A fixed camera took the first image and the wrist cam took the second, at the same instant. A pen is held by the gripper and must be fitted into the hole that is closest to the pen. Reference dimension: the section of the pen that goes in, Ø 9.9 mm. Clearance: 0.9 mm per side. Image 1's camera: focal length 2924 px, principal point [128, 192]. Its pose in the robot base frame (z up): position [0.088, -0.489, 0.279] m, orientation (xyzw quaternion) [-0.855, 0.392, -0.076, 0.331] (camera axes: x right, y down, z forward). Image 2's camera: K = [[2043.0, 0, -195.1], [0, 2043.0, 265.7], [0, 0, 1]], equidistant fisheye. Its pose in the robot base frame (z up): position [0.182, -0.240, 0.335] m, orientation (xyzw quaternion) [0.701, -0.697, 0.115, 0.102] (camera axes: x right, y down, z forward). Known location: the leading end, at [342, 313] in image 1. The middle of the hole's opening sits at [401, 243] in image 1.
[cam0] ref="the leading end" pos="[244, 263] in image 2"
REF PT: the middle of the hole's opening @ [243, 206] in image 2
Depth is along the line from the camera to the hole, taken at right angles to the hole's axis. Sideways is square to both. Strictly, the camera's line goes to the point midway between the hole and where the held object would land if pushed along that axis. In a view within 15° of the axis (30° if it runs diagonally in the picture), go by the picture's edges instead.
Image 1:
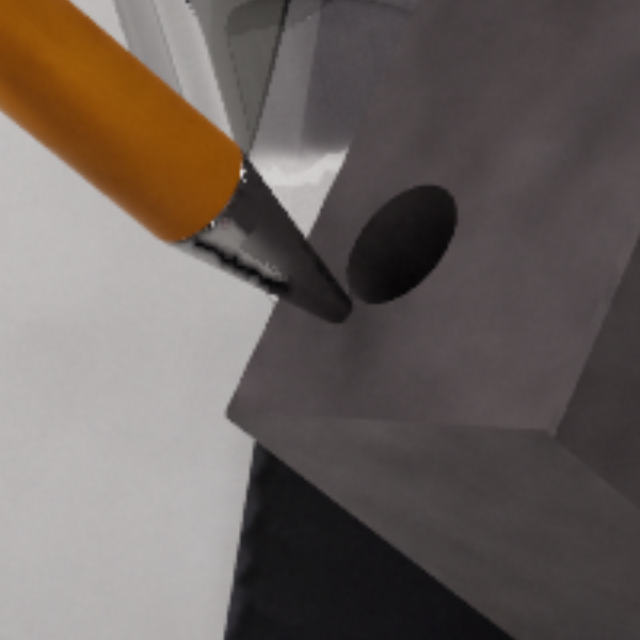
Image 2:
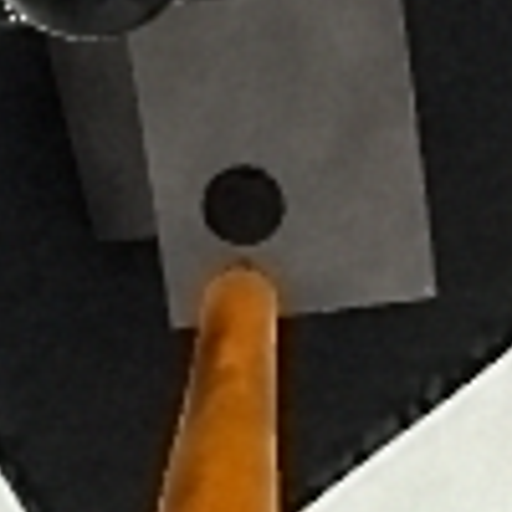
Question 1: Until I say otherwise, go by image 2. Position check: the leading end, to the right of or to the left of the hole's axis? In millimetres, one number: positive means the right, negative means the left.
0.6
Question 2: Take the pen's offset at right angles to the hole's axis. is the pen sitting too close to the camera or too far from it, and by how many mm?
too far from the camera, 7.9 mm
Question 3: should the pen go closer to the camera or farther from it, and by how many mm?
closer to the camera, 7.9 mm
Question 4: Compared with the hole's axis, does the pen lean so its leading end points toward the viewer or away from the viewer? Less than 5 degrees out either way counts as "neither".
neither
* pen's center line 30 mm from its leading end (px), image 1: [95, 107]
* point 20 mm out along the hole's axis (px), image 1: [244, 110]
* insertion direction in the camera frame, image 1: [0.67, 0.54, 0.50]
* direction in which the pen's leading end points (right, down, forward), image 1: [0.67, 0.55, 0.49]
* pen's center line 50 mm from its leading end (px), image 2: [233, 387]
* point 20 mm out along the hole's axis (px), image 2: [240, 247]
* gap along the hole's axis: 1.8 mm
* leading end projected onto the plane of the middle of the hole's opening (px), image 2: [244, 260]
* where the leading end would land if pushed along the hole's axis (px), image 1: [356, 324]
